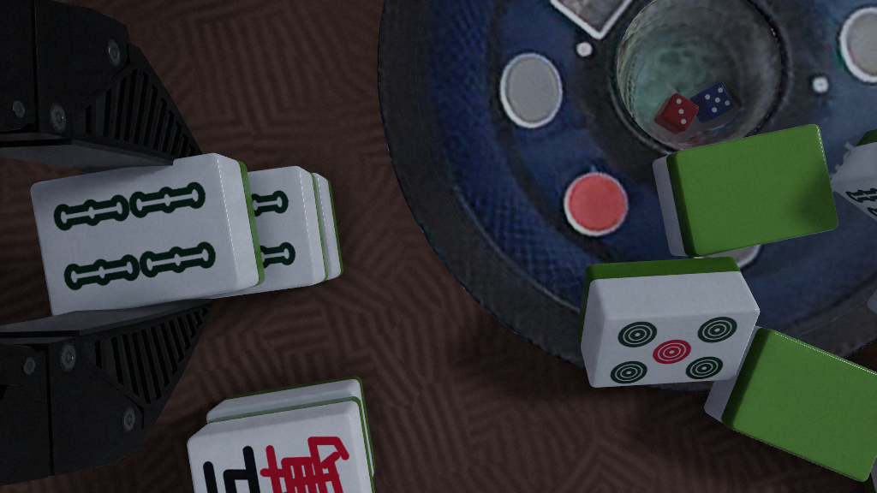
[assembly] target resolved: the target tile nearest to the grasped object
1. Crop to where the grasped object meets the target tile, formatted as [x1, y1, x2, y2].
[0, 13, 480, 493]
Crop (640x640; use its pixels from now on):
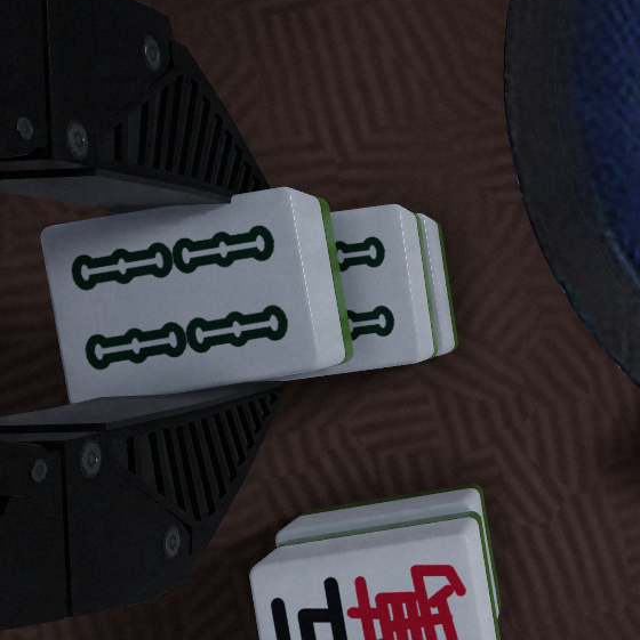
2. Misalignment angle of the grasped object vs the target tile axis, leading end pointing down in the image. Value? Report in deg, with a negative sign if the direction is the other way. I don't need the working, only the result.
-1
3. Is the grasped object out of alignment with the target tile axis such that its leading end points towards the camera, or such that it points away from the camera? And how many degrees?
1° towards
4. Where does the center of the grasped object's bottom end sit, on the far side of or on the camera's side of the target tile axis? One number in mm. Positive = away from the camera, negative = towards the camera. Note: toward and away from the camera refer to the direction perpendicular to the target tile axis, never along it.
+14
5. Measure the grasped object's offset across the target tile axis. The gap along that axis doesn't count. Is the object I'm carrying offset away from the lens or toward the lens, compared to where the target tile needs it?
It's offset away from the lens.
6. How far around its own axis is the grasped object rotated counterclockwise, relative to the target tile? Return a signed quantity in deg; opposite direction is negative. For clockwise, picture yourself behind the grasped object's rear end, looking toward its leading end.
+2
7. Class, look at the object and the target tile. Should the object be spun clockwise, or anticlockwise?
clockwise
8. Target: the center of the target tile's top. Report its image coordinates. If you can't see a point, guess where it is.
[300, 297]
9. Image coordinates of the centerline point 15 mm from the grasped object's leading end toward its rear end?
[201, 298]
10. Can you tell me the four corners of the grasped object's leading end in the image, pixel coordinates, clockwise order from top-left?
[102, 234], [329, 196], [357, 360], [131, 398]
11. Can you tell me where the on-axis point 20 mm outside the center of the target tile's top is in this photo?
[271, 296]
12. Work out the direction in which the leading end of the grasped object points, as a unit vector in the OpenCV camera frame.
[0.01, -0.02, 1.00]
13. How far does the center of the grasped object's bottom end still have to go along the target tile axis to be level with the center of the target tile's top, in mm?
3 mm
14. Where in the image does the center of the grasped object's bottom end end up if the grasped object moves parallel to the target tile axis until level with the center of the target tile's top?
[235, 298]
